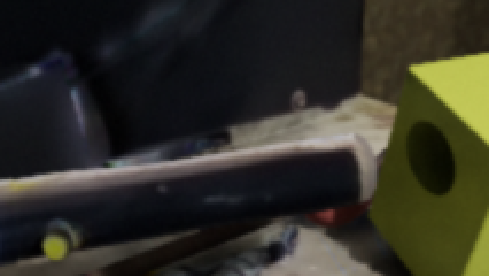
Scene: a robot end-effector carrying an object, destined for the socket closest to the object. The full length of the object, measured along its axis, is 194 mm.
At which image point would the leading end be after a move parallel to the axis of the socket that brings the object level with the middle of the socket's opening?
[421, 154]
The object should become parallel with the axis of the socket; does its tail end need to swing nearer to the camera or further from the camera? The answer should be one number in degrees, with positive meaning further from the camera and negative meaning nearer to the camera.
1
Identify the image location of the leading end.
[359, 167]
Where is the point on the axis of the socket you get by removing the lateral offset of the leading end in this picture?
[367, 171]
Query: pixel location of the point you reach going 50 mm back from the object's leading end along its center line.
[177, 196]
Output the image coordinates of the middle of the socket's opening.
[429, 158]
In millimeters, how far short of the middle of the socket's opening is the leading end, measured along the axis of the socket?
19 mm
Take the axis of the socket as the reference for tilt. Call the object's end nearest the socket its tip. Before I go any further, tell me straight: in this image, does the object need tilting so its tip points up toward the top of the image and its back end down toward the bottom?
Yes
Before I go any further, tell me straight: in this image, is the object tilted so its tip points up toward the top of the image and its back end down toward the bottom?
No
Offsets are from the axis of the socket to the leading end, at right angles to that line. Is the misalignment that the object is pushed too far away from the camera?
Yes
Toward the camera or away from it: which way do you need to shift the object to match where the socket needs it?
Toward
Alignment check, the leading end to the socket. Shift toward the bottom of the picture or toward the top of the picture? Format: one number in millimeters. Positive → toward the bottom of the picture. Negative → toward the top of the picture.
1
